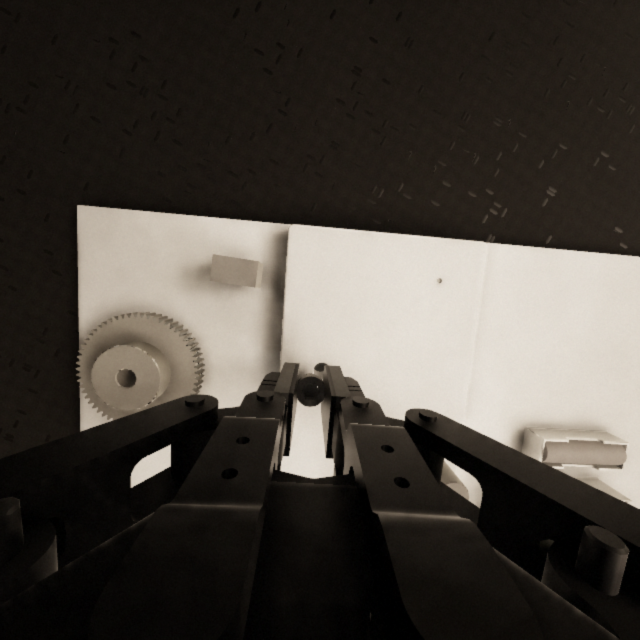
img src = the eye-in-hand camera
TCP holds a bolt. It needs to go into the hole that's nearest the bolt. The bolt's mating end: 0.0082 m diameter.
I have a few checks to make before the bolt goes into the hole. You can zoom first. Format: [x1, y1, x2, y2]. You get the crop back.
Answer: [250, 340, 350, 440]
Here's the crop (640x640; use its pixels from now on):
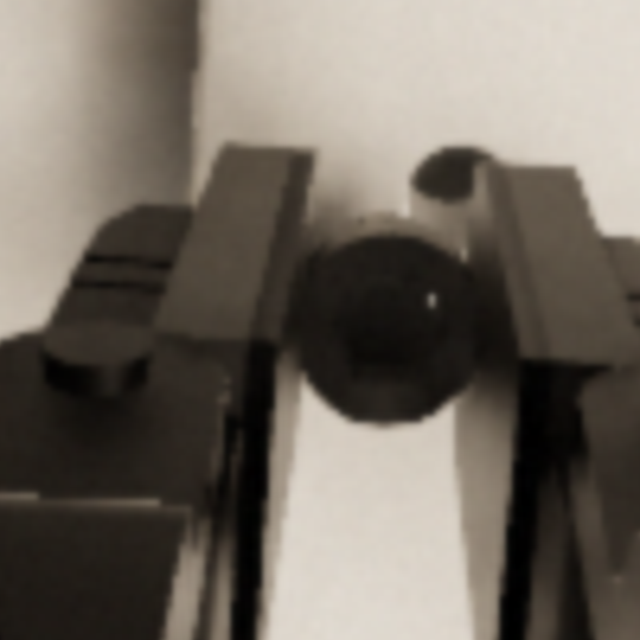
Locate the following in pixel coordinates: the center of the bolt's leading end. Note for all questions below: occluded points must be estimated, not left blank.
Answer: (379, 262)
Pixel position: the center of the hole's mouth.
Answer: (460, 199)
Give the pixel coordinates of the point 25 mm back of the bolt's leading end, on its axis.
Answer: (387, 320)
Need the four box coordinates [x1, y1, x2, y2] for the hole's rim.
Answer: [407, 147, 512, 250]
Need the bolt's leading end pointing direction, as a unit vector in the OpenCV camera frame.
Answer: [-0.06, 0.06, 1.00]
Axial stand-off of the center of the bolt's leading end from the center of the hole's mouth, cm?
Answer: 0.42 cm
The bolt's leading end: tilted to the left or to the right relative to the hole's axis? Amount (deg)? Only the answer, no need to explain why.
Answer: Left, 1°
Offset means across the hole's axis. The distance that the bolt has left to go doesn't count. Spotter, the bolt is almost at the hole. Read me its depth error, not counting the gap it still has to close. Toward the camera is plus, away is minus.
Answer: -3.0 mm
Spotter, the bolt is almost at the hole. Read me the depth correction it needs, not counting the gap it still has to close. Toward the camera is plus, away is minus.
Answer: +3.0 mm
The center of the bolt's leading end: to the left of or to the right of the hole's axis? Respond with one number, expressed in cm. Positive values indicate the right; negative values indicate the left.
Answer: -0.73
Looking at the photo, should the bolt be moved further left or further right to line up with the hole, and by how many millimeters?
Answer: Further right, 7.3 mm
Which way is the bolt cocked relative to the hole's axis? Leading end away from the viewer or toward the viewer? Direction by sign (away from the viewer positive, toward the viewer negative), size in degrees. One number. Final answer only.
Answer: +10
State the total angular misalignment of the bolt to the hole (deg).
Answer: 10°
